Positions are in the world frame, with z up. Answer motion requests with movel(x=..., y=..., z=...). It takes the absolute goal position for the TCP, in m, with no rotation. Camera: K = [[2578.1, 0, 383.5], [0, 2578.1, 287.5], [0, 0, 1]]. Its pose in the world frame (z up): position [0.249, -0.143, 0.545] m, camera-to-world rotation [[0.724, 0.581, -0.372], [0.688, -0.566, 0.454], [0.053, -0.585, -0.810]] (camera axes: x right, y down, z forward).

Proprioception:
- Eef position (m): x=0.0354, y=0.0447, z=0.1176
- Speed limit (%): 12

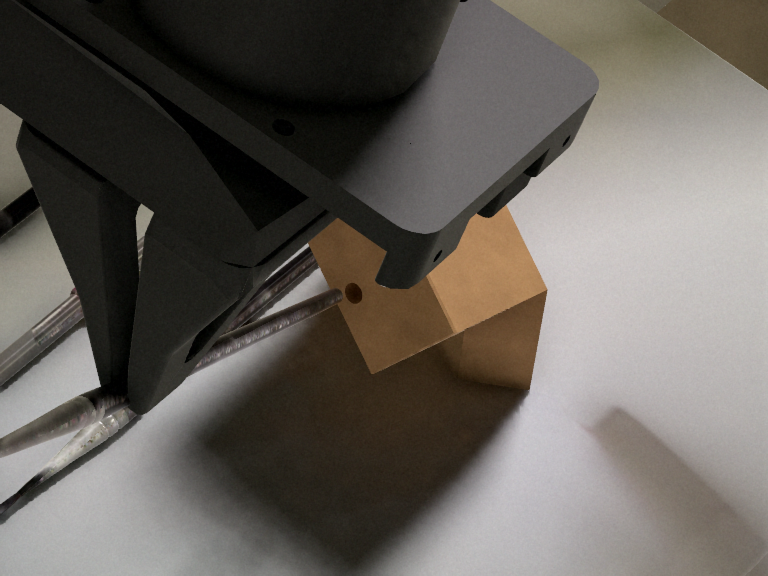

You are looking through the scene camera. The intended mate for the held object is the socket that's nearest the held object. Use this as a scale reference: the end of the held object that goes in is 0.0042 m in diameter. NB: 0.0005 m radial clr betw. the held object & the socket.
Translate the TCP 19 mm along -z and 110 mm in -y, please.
movel(x=0.0354, y=-0.0653, z=0.0986)
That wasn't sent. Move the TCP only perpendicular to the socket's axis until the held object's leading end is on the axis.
movel(x=0.0352, y=0.0437, z=0.1156)
